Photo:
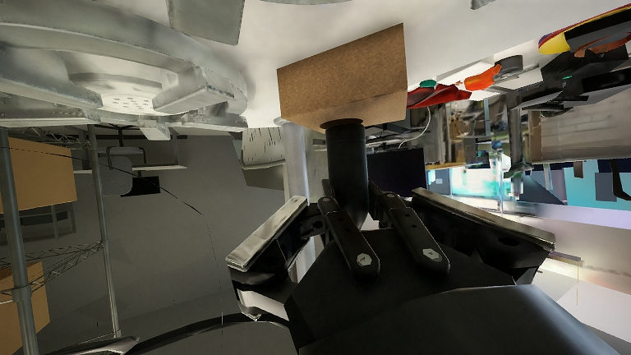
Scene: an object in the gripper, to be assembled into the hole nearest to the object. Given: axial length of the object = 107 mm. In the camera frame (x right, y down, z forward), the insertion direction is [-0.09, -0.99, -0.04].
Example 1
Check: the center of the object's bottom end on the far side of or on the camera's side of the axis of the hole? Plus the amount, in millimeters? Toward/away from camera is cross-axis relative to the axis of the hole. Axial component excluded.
Hard to tell from this view: somewhere between 6.0 mm to the camera's side and 9.0 mm to the far side. A closer look or another angle would help.
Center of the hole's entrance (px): (340, 124)
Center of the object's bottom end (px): (344, 127)
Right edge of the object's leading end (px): (364, 125)
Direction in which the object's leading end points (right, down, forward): [-0.07, -1.00, -0.02]
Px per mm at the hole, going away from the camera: 0.3
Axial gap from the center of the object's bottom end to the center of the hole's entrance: 2.2 mm
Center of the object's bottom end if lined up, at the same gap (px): (341, 127)
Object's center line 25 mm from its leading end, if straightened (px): (347, 158)
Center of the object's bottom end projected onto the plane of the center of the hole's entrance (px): (344, 125)
